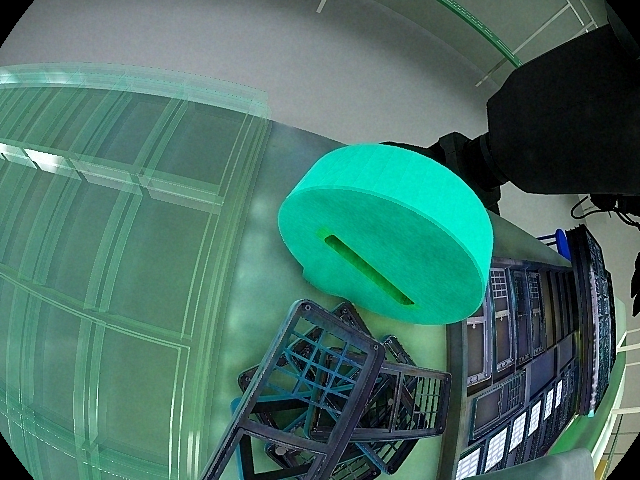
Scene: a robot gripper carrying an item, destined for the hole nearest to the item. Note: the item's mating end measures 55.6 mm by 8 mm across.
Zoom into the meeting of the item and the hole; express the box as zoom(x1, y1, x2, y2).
zoom(200, 150, 530, 480)
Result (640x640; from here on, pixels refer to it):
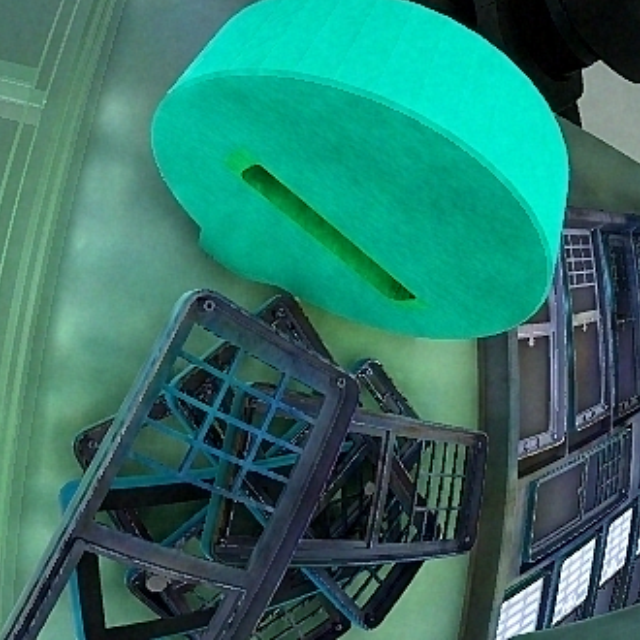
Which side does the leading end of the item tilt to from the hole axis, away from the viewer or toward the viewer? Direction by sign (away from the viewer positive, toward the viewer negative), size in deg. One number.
1
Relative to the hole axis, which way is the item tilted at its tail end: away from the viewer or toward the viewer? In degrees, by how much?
Toward, 1 degree
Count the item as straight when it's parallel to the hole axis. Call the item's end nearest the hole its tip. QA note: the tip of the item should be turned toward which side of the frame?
Right
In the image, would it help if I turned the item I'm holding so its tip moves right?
Yes
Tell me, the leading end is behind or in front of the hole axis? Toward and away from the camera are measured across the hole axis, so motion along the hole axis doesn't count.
Behind
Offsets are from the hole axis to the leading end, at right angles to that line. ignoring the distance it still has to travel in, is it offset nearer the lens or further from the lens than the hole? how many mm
further from the lens, 5.2 mm
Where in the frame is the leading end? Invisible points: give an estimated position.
(284, 336)
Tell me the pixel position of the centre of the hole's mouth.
(333, 240)
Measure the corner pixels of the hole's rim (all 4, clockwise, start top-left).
(236, 174), (257, 162), (418, 299), (391, 300)
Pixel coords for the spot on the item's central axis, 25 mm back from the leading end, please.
(241, 431)
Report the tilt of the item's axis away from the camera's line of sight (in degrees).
76 degrees
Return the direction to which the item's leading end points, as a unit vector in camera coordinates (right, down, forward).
[0.41, -0.77, 0.48]
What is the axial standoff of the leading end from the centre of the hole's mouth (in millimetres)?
26.4 mm
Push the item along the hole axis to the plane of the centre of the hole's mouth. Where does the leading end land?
(329, 248)
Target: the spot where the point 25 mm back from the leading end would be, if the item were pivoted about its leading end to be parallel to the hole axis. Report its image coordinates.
(233, 427)
